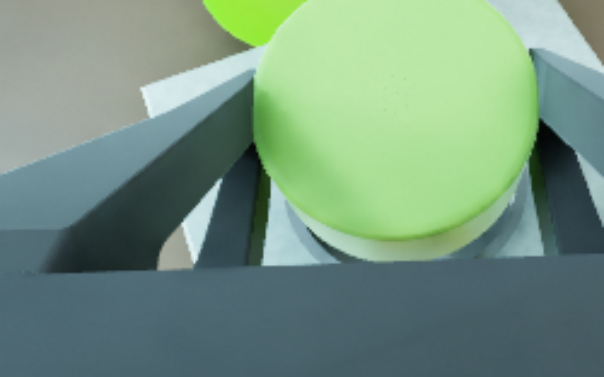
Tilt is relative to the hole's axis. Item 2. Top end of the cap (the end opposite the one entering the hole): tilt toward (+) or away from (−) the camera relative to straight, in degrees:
11°
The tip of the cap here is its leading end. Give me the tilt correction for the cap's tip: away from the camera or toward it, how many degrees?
Toward the camera, 11°
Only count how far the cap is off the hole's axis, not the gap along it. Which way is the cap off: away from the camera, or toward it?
toward
